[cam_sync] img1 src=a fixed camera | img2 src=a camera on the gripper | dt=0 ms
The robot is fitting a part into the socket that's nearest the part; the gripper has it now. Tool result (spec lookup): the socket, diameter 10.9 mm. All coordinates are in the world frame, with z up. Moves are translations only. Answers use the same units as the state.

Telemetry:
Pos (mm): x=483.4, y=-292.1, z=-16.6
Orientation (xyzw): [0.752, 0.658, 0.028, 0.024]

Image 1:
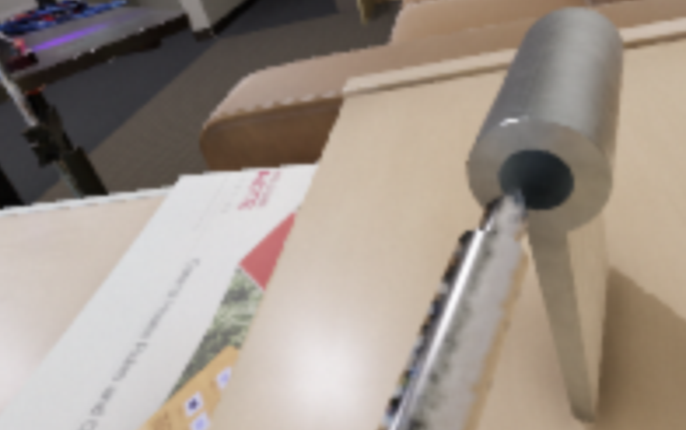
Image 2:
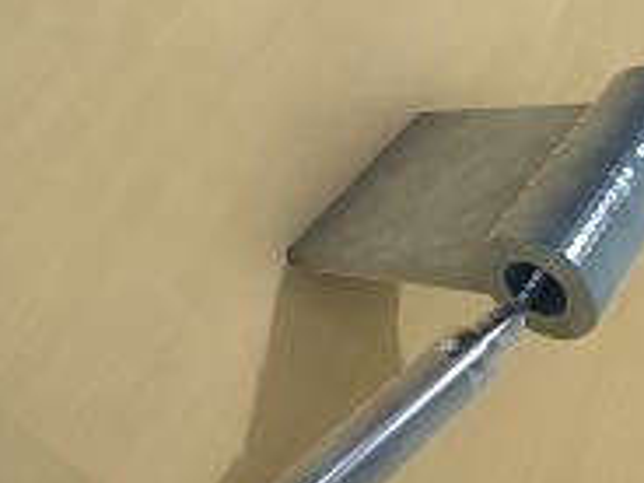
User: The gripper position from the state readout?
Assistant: x=483.4, y=-292.1, z=-16.6

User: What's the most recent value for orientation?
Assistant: [0.752, 0.658, 0.028, 0.024]
